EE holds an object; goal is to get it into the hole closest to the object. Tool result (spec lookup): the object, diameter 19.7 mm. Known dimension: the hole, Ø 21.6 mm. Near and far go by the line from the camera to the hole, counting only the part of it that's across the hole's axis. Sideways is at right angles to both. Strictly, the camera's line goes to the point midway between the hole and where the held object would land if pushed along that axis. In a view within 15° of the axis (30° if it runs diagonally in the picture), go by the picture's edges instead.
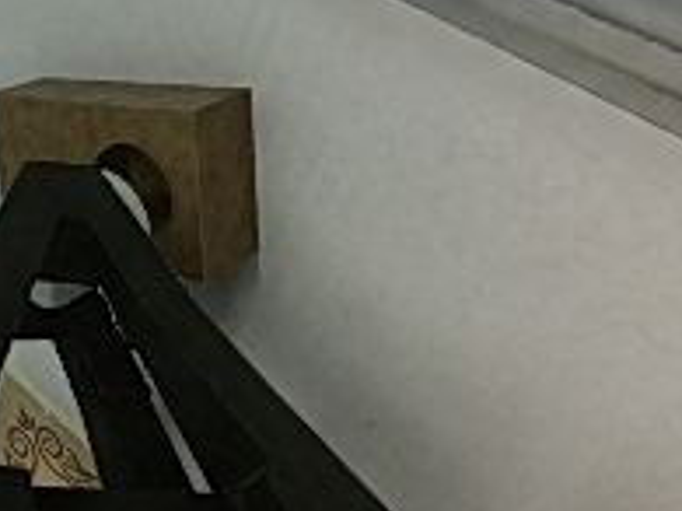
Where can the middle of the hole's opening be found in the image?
[129, 193]
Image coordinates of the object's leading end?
[114, 216]
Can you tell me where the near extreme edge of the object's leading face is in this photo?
[142, 203]
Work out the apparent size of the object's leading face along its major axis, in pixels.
101 px
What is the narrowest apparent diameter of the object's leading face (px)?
59 px
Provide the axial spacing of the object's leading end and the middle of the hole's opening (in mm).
11.4 mm
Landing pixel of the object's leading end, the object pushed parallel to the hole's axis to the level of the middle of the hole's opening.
[150, 199]
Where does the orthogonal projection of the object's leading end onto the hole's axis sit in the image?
[93, 210]
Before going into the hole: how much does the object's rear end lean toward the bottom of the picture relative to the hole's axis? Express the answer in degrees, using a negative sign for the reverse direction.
+2
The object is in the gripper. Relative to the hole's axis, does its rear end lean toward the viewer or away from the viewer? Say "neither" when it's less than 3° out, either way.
Away
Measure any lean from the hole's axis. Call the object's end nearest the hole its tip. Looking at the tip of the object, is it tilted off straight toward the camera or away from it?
Toward
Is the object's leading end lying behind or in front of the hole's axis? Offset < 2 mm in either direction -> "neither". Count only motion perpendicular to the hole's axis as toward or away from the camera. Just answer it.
In front
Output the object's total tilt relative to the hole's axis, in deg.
8°
